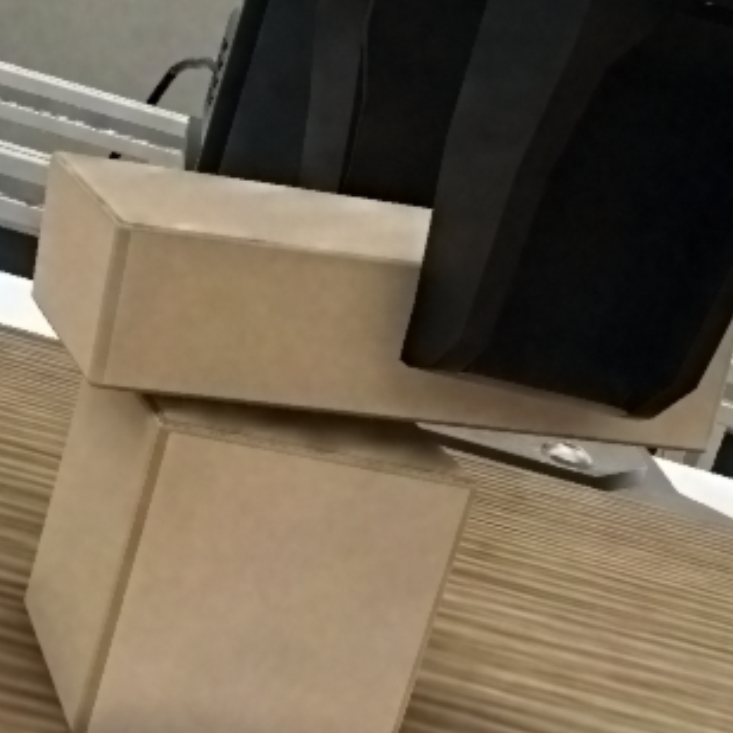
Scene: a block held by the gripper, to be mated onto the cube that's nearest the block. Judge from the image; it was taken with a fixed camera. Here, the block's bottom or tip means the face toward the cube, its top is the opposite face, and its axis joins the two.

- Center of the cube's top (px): (280, 399)
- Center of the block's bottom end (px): (369, 375)
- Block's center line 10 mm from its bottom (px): (392, 273)
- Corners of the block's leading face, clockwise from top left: (28, 296), (582, 365), (716, 456), (89, 389)
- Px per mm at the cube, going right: 10.9
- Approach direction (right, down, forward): [-0.28, 0.91, 0.31]
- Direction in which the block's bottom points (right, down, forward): [-0.20, 0.92, 0.34]
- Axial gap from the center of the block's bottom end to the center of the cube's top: 3.2 mm
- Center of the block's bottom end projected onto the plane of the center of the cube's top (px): (359, 406)
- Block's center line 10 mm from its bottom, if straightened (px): (400, 274)
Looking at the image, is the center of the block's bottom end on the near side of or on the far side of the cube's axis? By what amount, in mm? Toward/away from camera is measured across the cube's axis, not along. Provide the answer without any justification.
Far side, 6.4 mm
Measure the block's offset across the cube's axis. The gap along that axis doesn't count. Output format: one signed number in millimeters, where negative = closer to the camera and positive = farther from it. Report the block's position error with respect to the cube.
6.4
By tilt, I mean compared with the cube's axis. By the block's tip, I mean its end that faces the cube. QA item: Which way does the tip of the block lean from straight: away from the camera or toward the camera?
The tip leans 1.8° away from the camera.
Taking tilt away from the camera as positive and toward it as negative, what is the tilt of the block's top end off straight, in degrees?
-1.8°
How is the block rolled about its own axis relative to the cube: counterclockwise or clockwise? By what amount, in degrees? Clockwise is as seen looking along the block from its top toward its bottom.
Counterclockwise, 1.0°
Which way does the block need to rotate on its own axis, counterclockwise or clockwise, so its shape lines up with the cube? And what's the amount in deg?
Clockwise, 1.0°
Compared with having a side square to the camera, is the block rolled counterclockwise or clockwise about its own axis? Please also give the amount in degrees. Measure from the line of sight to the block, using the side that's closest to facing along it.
Counterclockwise, 23.3°
